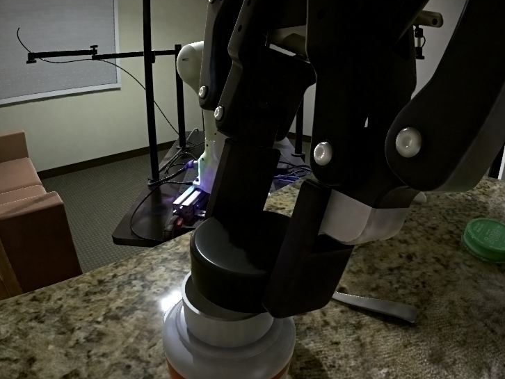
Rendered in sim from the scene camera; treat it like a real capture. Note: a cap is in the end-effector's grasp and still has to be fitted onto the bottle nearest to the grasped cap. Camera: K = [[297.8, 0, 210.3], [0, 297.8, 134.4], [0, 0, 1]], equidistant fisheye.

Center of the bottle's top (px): (229,286)
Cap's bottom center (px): (251,271)
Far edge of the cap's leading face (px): (250,239)
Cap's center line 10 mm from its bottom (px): (253,248)
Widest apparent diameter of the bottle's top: 96 px
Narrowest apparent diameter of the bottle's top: 63 px
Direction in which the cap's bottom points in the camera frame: [0.01, 0.97, 0.23]
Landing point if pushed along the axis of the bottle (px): (250,277)

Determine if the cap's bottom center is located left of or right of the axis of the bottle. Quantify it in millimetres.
7 mm right

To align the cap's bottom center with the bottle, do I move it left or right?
Left

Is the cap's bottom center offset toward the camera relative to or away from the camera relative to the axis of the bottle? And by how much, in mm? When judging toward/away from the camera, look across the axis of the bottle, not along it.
4 mm away
